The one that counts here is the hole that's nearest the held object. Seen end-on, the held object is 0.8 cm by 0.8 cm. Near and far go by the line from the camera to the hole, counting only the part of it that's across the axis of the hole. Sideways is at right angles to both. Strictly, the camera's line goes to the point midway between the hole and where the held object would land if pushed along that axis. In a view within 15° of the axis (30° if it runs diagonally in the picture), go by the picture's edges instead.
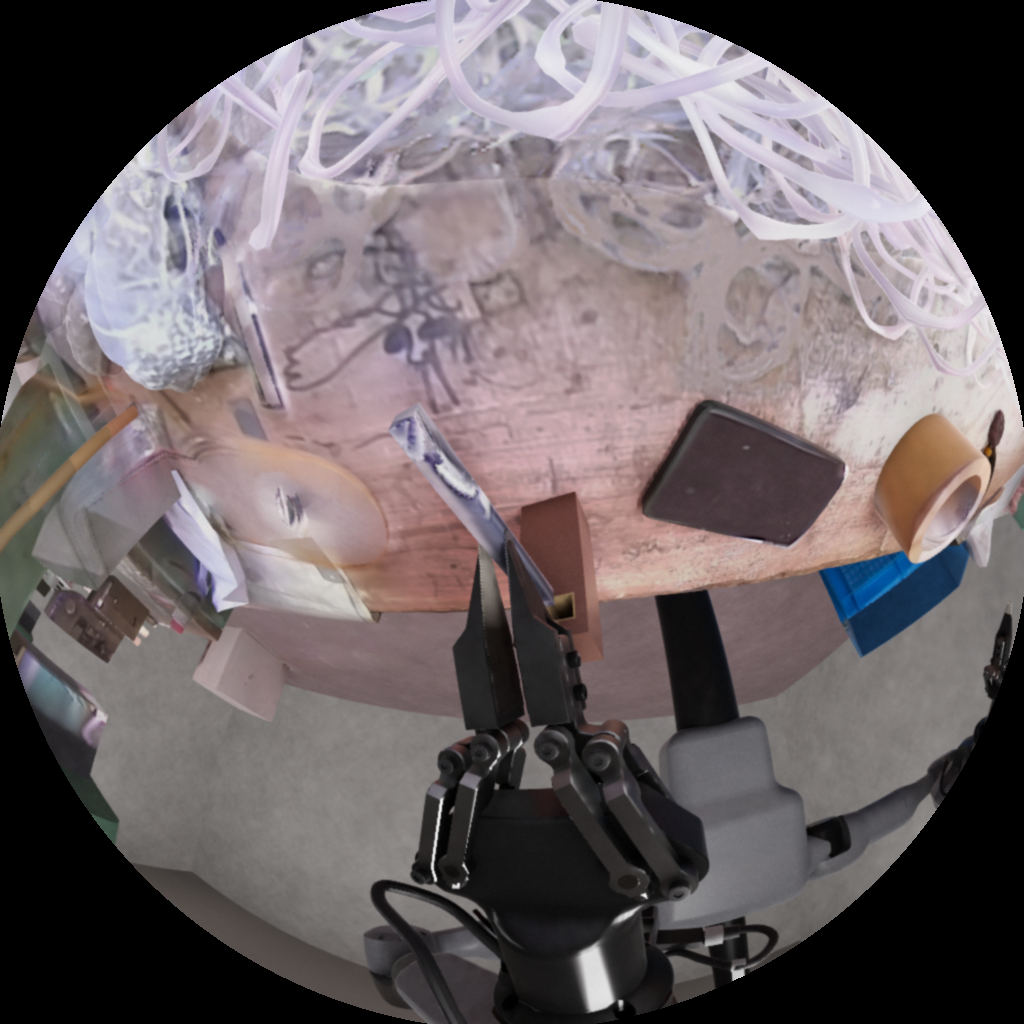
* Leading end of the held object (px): [545, 599]
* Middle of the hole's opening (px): [559, 607]
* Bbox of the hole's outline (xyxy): [547, 594, 573, 621]
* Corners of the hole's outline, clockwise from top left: [547, 599], [572, 594], [573, 616], [547, 621]
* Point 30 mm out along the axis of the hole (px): [533, 566]
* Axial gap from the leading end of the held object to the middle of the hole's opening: 4.4 mm
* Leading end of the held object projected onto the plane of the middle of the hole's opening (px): [548, 604]
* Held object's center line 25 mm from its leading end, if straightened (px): [521, 564]
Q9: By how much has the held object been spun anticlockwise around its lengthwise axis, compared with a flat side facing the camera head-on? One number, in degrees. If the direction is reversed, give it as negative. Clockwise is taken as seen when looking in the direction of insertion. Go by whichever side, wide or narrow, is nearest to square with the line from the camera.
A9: -28
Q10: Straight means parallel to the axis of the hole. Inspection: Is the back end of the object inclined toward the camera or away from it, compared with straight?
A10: The back end is inclined 2° toward the camera.
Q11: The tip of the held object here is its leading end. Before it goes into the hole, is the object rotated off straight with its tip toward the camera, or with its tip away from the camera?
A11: It's rotated with its tip away from the camera.
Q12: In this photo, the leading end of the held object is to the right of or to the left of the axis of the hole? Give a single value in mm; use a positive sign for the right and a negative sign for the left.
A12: -3.4
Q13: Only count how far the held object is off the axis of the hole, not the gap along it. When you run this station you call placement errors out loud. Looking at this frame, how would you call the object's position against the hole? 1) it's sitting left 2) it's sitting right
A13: 1
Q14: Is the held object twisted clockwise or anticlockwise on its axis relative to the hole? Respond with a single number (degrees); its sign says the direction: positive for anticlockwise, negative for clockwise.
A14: 3
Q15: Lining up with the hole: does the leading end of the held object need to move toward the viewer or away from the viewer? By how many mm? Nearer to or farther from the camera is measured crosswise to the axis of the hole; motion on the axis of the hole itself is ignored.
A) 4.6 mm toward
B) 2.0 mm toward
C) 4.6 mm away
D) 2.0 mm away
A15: A
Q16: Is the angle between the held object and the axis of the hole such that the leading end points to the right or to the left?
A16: Right
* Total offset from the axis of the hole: 5.7 mm
